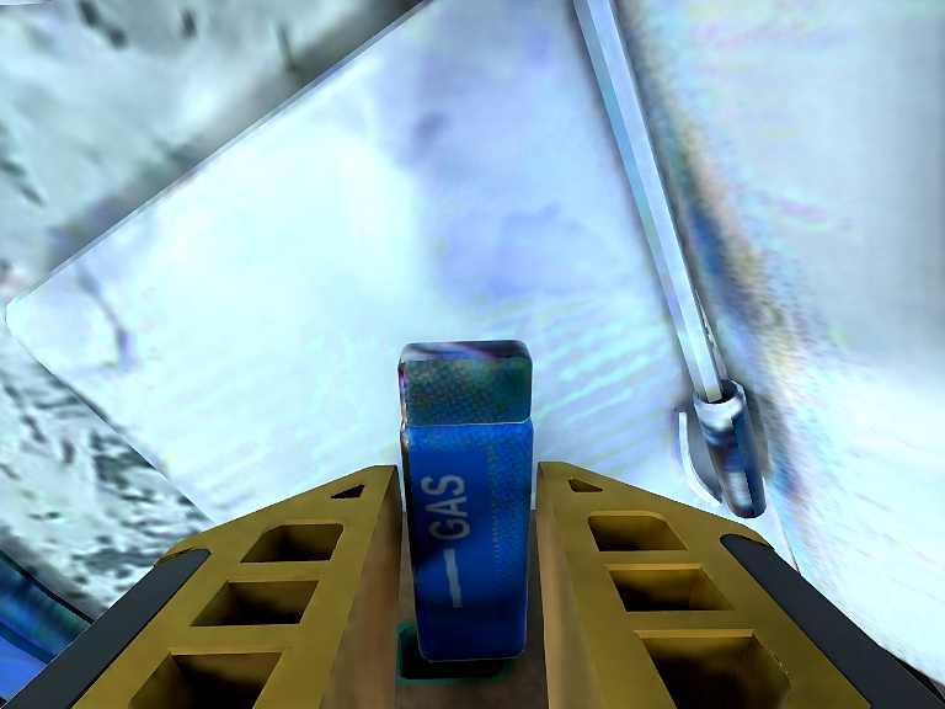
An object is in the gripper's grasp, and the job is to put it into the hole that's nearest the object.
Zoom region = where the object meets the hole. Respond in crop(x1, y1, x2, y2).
crop(170, 179, 700, 709)
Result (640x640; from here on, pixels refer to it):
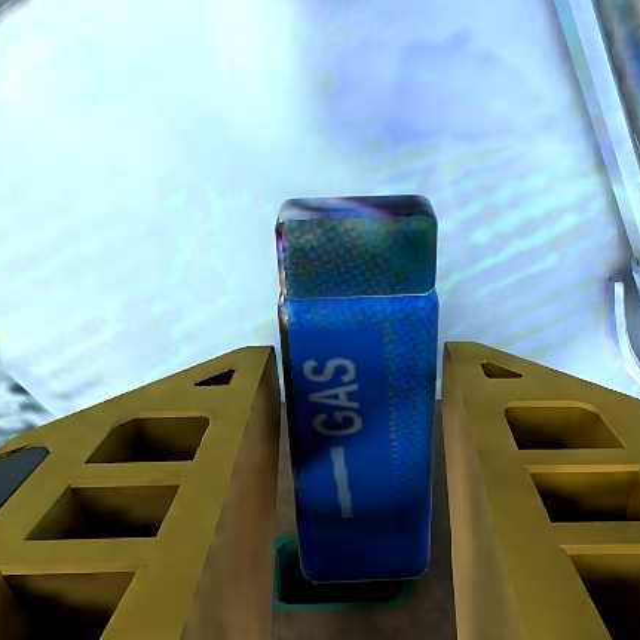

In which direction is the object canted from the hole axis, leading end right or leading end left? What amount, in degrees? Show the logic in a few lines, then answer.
Leading end at x=364, y=560
50 mm back along its center line: x=358, y=315
If it were straight, that would be at x=365, y=339
The difference has a component of 5.1 px left
At about 7.43 px/mm, that's 5.1 / 7.43 = 0.7 mm
Its tail end leans asin(0.7 / 50) = 1° that way, so its leading end points right
Final answer: right, 1°

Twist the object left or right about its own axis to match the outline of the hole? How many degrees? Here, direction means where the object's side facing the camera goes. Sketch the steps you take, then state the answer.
Across its leading end, its midline runs from x=304, y=563 to x=424, y=558
Matched to the hole, that would run from x=304, y=562 to x=424, y=558
So it's rolled about 1° right
Final answer: left, 1°

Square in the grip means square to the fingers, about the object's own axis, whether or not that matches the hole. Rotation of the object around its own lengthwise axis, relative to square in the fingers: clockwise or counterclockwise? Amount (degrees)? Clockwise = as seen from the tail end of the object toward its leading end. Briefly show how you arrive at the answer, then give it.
Across its leading end, its midline runs from x=304, y=563 to x=424, y=558
Square in the fingers, that would run from x=304, y=561 to x=424, y=559
So it's rolled about 2° counterclockwise
Final answer: counterclockwise, 2°

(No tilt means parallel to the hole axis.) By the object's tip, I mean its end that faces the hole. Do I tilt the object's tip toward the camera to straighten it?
No.

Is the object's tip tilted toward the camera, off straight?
Yes.

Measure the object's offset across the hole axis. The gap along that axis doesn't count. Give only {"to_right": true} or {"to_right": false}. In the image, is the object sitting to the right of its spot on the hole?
{"to_right": true}

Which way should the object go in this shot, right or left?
It should go left.
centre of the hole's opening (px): x=337, y=569
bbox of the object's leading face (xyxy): [302, 533, 428, 589]
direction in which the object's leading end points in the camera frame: [0.02, 0.91, 0.41]
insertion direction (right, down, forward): [0.00, 0.86, 0.50]
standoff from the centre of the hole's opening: 2.8 mm
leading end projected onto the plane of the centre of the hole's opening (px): x=364, y=570
